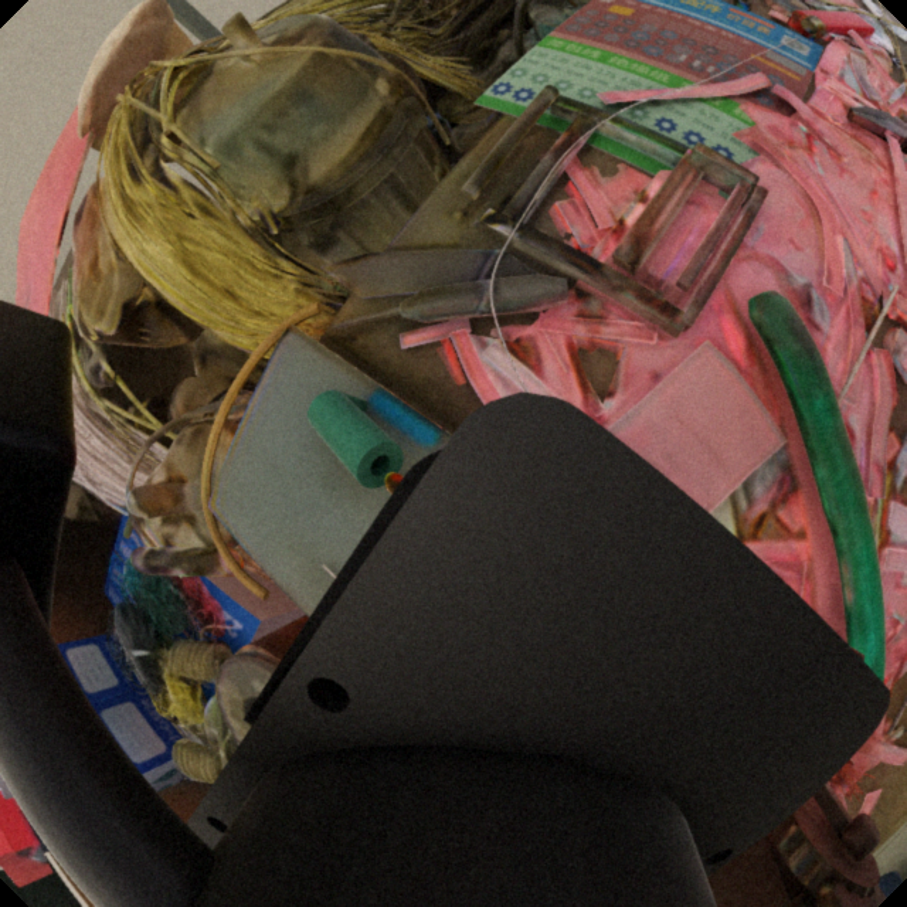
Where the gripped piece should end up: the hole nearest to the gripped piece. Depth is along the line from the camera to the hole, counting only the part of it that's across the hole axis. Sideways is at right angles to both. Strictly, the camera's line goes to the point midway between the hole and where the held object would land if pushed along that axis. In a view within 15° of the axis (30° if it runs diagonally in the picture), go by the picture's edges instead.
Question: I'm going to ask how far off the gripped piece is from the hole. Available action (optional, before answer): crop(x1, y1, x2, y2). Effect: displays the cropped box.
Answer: crop(300, 390, 450, 540)
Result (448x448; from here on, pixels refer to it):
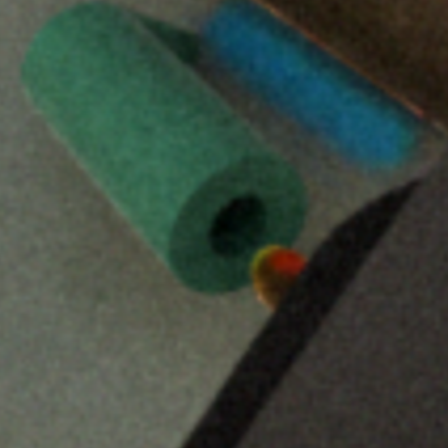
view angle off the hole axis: 46°
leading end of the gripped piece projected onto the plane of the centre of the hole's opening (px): [253, 246]
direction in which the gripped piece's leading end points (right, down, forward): [-0.61, -0.51, 0.60]
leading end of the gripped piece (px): [268, 262]
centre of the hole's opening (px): [239, 227]
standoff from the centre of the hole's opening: 4.1 mm
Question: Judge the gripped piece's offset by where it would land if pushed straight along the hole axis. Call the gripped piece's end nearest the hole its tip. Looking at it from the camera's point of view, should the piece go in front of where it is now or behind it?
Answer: front
